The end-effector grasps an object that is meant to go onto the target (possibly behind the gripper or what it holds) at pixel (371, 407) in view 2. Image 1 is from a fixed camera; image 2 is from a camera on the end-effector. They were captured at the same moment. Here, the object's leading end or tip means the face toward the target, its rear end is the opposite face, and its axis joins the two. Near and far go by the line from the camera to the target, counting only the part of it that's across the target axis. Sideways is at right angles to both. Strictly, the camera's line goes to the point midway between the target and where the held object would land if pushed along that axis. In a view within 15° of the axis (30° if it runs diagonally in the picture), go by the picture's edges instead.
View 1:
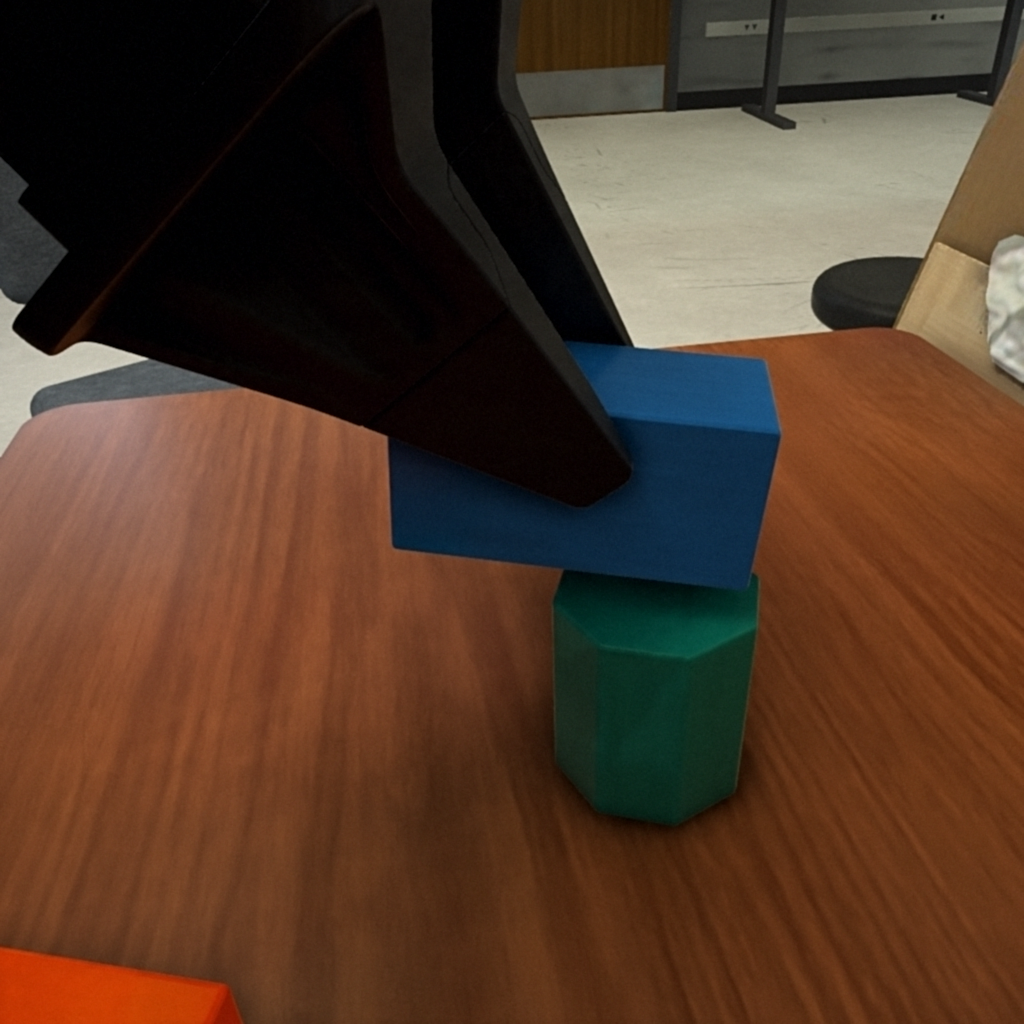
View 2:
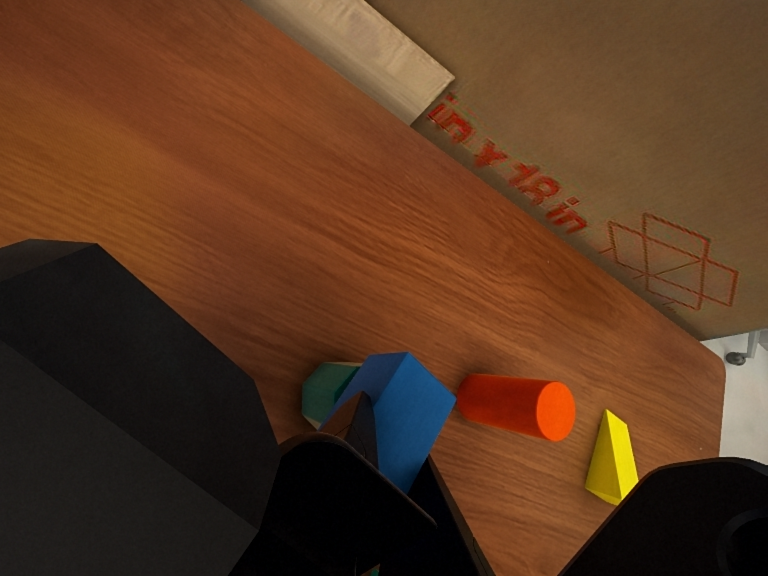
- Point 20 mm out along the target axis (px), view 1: [662, 490]
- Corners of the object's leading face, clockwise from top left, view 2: [368, 353], [413, 395], [334, 529], [276, 488]
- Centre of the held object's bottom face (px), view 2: [352, 436]
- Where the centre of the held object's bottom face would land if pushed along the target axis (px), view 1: [573, 567]
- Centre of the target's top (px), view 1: [656, 588]
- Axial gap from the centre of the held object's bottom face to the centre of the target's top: 9.1 mm
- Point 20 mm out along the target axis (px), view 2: [396, 414]

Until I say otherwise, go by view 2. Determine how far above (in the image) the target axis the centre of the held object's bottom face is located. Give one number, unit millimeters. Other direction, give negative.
-13.0

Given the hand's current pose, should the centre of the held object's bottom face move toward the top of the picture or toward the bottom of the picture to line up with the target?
Up

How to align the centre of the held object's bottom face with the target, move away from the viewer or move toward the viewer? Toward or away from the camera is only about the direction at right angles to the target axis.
Away

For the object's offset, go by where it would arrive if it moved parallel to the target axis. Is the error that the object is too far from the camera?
No
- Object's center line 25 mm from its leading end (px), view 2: [386, 445]
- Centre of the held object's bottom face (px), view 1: [573, 526]
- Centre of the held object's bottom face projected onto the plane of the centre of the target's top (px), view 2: [343, 432]

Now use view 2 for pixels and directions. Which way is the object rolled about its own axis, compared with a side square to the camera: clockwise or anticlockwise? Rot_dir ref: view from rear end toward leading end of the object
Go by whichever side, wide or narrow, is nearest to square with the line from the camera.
Clockwise
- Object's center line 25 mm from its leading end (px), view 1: [584, 397]

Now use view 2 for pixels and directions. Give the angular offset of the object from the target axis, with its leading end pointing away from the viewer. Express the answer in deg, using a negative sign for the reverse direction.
-1

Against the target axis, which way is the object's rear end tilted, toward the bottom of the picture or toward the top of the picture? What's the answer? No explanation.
Up

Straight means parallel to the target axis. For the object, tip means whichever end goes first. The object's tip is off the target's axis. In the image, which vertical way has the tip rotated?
Down
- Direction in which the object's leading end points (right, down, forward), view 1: [-0.04, 0.84, 0.53]

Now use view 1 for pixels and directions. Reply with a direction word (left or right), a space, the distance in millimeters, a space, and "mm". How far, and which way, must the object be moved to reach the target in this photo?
right 14.9 mm
